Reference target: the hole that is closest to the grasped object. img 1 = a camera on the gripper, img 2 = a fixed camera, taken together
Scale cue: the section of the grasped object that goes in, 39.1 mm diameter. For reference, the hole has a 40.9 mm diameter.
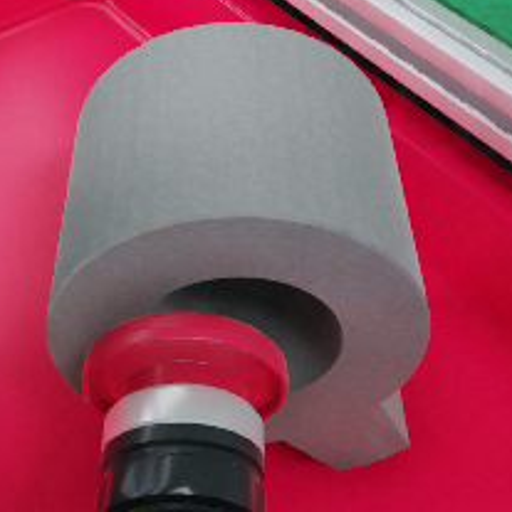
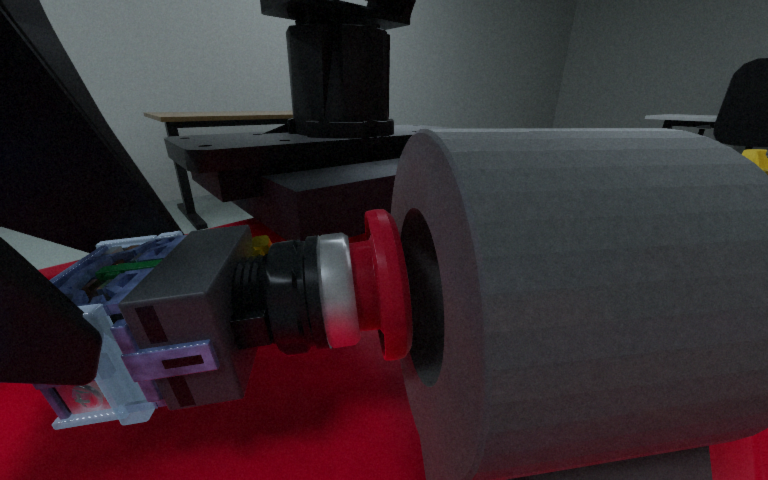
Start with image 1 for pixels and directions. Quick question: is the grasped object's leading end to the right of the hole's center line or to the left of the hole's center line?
Left
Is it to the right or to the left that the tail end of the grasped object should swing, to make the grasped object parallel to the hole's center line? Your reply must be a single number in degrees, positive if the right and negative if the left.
1.0
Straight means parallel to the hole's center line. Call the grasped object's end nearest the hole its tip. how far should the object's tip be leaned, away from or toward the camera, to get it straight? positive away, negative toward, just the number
+4.9°
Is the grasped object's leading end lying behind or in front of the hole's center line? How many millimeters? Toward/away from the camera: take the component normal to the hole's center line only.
Behind, 1.7 mm
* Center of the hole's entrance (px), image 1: (237, 344)
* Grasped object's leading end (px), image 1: (186, 353)
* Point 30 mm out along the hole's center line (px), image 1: (242, 497)
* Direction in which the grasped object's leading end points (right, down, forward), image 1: [0.01, -0.66, 0.75]
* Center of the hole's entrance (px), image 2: (416, 293)
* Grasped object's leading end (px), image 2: (403, 280)
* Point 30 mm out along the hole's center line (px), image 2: (286, 303)
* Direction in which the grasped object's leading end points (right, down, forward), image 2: [0.99, -0.12, 0.10]
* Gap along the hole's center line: 0.9 mm
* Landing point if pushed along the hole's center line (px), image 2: (406, 279)
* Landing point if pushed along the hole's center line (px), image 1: (186, 349)
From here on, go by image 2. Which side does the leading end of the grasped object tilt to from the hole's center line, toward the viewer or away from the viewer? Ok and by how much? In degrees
Toward, 3.4 degrees
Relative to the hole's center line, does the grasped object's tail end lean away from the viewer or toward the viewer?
Away
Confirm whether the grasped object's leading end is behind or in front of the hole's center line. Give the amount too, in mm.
Behind, 9.5 mm
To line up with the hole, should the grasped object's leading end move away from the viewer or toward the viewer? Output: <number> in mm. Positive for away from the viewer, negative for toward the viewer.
-9.5
